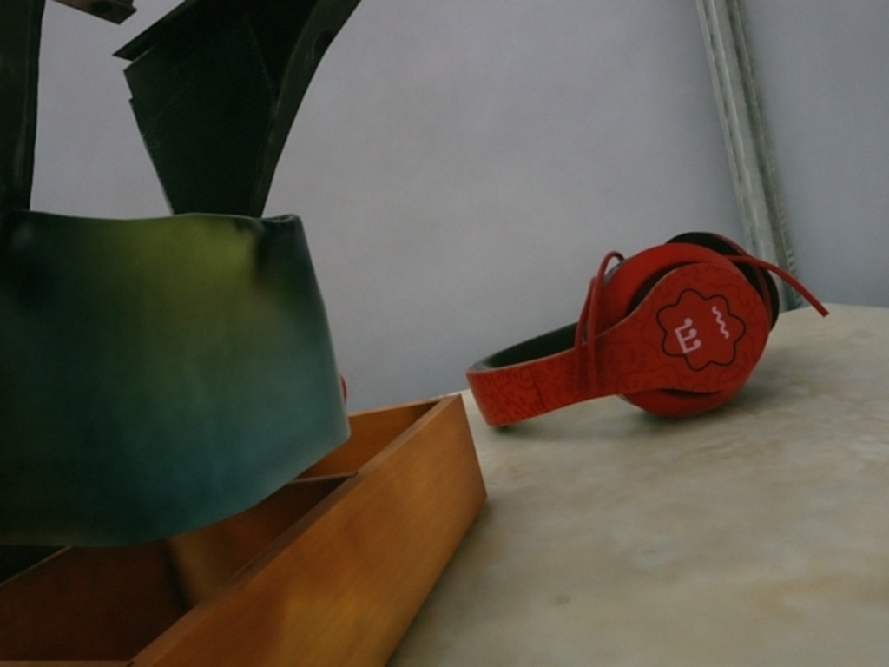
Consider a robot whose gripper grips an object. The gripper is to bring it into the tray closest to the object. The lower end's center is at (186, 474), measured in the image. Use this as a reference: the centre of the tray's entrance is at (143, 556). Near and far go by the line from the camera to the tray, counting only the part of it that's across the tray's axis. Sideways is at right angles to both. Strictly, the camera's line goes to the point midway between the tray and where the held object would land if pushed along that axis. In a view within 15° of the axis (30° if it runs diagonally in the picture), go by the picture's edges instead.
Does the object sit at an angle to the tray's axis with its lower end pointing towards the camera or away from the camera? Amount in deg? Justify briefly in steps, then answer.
If it were straight, the object would be seen about 79° from end-on
It's seen about 76° from end-on
Its rear end leans 79 - 76 = 3° towards the camera, so its lower end points away from the camera
Final answer: Away, 3°
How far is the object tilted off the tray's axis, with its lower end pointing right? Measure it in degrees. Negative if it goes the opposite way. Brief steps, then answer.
Lower end at (186, 474)
50 mm back along its center line: (146, 291)
If it were straight, that would be at (132, 294)
The difference has a component of 13.5 px right
At about 4.24 px/mm, that's 13.5 / 4.24 = 3.2 mm
Its rear end leans asin(3.2 / 50) = 4° that way, so its lower end points left
Final answer: -4
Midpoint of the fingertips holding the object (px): (151, 283)
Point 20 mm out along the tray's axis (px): (120, 485)
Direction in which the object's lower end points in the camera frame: [0.17, 0.98, 0.11]
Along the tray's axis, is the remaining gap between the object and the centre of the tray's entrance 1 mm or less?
No
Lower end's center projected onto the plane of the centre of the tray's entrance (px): (204, 533)
